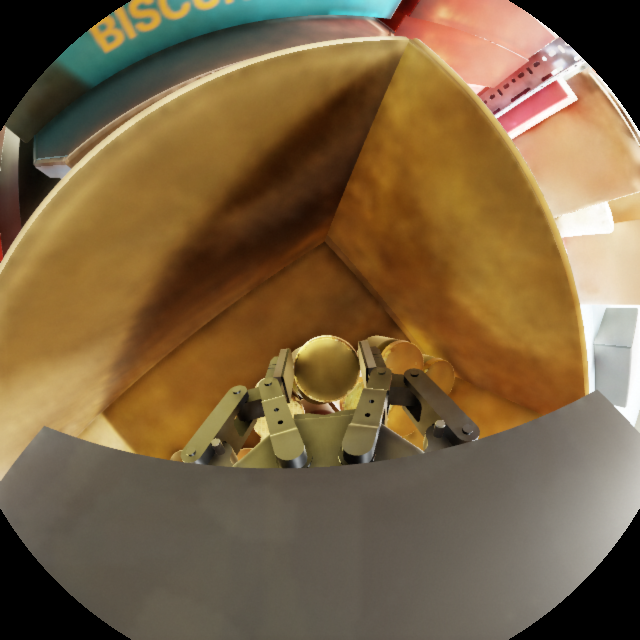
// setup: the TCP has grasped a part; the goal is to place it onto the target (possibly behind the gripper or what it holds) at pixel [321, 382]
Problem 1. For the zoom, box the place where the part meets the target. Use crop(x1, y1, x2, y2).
crop(250, 270, 420, 440)
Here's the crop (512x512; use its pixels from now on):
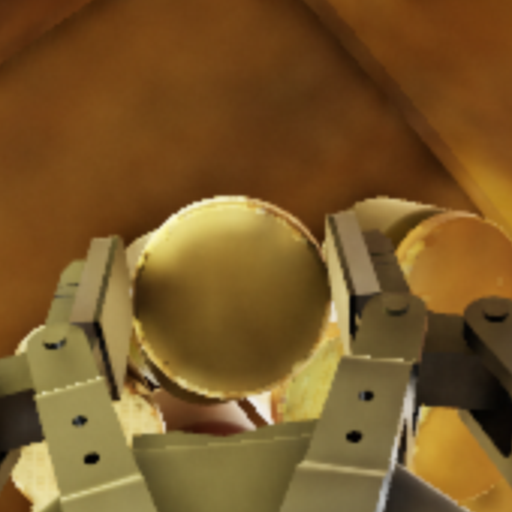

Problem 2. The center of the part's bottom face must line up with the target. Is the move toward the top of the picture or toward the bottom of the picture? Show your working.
Leading end at (232, 296), target at (213, 338)
Gap along the axis ≈ 32.3 mm
Pushed straight on, it lands at (205, 273)
Its miss has a component of 65.7 px toward the top of the picture
Scale that way ≈ 3.24 px/mm
Offset = 65.7 / 3.24 = 20.3 mm
So: Down

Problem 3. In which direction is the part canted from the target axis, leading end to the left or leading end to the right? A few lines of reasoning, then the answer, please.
Leading end at (232, 296)
10 mm back along its center line: (231, 302)
If it were straight, that would be at (242, 304)
The difference has a component of 10.9 px to the left
At about 3.98 px/mm, that's 10.9 / 3.98 = 2.7 mm
Its rear end leans asin(2.7 / 10) = 16° that way, so its leading end points to the right
So: Right

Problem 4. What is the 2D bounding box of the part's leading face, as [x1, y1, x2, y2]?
[134, 197, 331, 391]

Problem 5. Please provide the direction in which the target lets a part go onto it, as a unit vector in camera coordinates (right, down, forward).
[-0.22, -0.03, 0.98]

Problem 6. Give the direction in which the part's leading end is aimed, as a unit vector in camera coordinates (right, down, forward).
[0.06, 0.05, 1.00]

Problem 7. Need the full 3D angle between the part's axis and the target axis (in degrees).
16
